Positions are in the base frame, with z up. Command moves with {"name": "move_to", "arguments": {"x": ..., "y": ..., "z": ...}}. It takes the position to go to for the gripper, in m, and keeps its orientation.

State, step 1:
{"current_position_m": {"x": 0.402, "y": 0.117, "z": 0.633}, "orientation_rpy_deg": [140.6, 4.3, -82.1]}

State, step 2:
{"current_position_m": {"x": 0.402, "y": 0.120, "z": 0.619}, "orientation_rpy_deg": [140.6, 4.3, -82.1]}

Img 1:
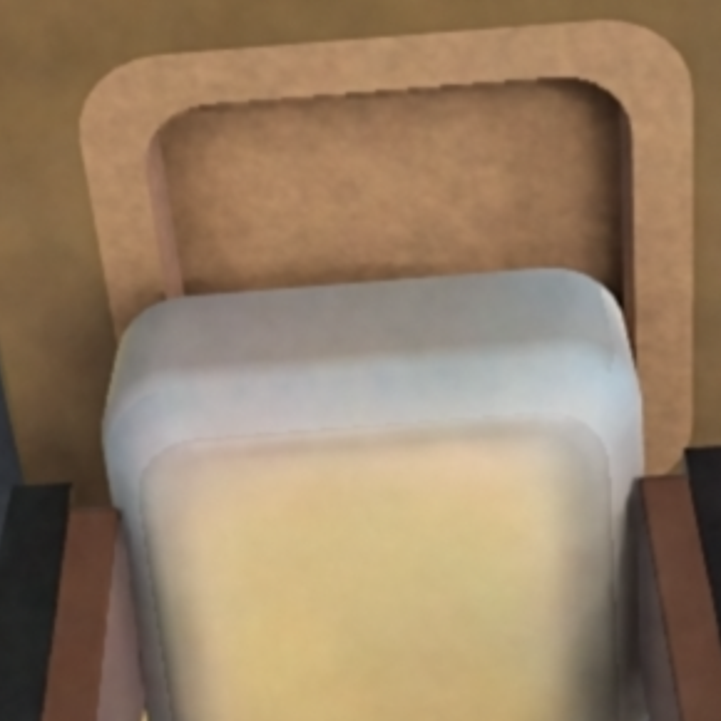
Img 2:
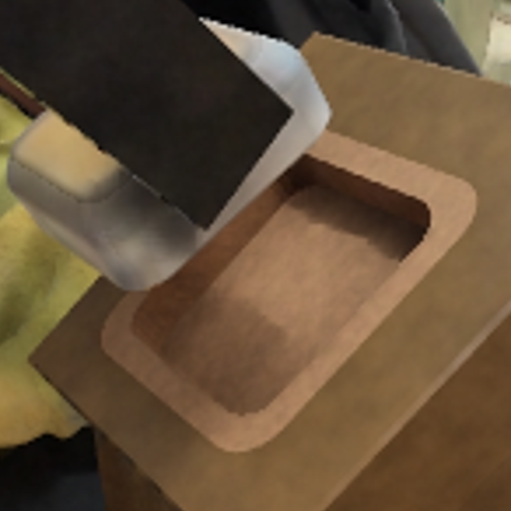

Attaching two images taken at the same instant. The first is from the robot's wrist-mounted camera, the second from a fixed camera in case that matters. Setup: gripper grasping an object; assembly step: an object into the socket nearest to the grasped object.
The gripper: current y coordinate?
0.120 m
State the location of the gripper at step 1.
{"x": 0.402, "y": 0.117, "z": 0.633}
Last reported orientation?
[140.6, 4.3, -82.1]
